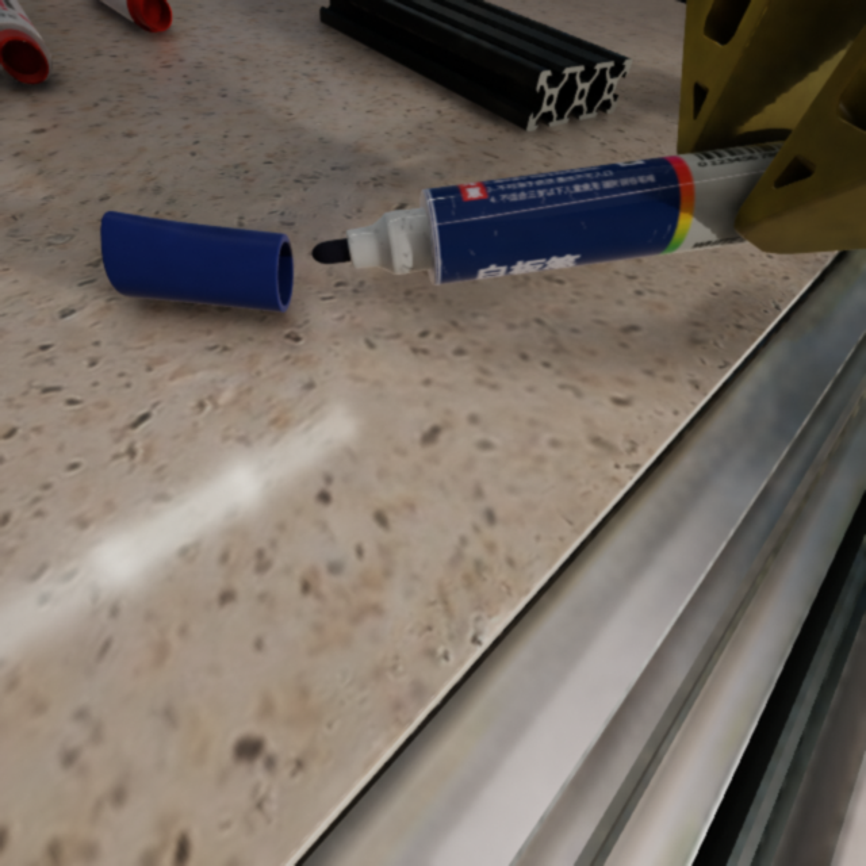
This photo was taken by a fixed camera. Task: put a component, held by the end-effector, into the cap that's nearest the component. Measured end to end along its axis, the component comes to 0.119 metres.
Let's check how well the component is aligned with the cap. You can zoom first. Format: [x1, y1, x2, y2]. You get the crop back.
[240, 70, 510, 340]
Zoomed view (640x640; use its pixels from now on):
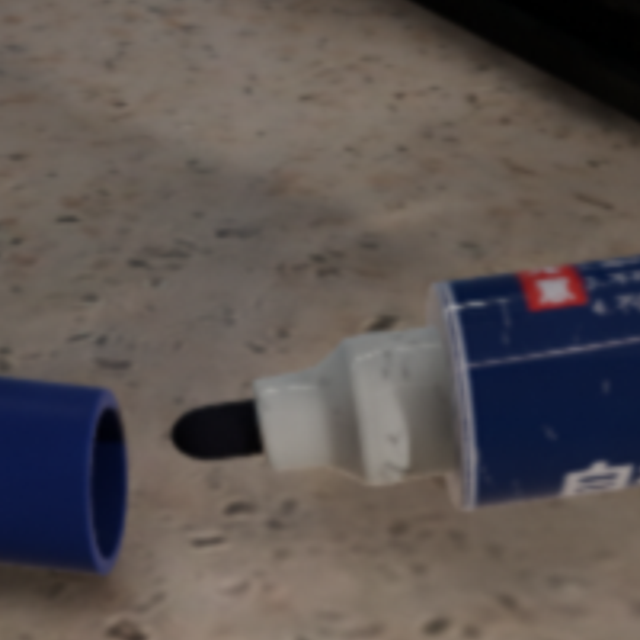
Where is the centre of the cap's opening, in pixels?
(109, 484)
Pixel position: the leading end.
(171, 438)
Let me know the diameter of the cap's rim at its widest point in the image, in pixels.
151 px
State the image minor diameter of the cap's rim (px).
33 px
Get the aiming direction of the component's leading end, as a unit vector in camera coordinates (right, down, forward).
[-0.99, 0.16, -0.07]
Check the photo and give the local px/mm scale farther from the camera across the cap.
2.7
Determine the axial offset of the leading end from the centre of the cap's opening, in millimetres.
5.3 mm
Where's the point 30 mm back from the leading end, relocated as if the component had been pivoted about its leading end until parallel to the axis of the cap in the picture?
(517, 476)
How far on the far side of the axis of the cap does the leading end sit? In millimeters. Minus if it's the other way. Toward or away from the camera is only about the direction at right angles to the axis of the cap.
-0.7
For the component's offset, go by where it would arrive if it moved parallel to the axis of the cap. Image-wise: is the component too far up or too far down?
Too far up
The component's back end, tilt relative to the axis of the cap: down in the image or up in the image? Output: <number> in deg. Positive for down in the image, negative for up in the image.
-13
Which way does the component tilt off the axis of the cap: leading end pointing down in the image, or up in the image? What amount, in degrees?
down, 13 degrees
